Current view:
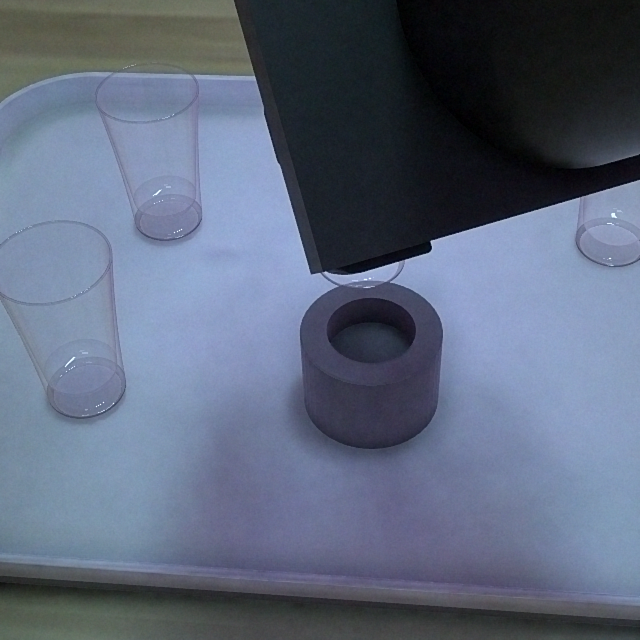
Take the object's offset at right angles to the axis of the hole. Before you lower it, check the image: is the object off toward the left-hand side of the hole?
Yes
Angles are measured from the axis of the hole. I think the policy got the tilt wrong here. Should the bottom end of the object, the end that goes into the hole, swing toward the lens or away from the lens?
away
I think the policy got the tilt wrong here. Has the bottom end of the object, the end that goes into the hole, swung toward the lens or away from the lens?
toward
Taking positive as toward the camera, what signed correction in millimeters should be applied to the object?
-0.6 mm
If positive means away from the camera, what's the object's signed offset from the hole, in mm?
-0.6 mm
